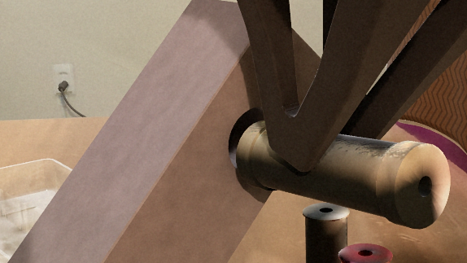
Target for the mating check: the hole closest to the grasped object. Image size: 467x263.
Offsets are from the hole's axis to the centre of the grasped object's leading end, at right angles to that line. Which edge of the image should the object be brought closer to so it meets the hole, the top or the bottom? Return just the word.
top
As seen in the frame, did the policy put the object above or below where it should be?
Below
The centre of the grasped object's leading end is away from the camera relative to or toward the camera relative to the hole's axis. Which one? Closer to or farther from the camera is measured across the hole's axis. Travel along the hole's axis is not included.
toward
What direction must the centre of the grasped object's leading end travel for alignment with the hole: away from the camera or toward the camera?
away
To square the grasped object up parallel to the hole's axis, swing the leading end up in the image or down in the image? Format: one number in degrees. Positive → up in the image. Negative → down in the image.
6
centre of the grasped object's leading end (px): (261, 153)
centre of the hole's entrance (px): (257, 141)
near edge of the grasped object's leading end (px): (236, 144)
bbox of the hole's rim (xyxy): [228, 106, 284, 175]
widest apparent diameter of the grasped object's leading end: 68 px
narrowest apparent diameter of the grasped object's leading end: 52 px
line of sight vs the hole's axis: 39 degrees
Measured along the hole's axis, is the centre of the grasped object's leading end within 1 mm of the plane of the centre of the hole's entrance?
no
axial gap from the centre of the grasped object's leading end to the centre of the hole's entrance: 6 mm
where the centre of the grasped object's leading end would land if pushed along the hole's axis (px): (250, 149)
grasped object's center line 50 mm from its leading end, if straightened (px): (381, 198)
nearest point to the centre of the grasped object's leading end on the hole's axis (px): (268, 145)
